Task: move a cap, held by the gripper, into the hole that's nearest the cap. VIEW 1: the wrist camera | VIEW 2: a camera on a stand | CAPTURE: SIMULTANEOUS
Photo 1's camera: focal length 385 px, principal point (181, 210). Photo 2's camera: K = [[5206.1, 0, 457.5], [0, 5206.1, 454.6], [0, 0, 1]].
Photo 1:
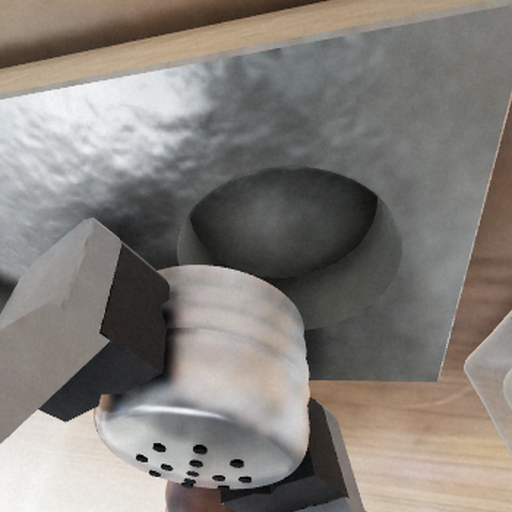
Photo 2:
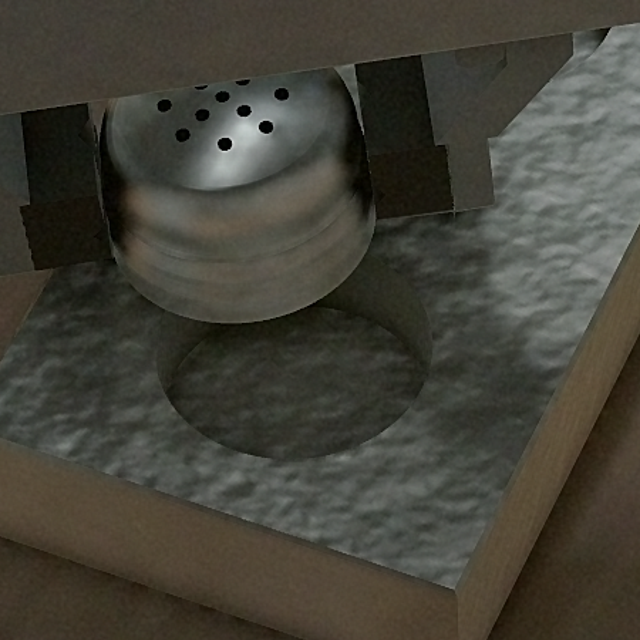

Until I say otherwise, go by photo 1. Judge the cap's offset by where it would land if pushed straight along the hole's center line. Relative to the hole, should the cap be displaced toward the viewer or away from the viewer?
Toward the viewer

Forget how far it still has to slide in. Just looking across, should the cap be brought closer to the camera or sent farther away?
closer

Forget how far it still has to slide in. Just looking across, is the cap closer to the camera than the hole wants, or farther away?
farther away

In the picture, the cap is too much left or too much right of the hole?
Too much left

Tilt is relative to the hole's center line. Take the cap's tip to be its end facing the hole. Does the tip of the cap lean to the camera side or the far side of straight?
It leans to the camera side, by 4°.

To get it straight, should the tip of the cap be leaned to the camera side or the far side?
Lean it 4° to the far side.
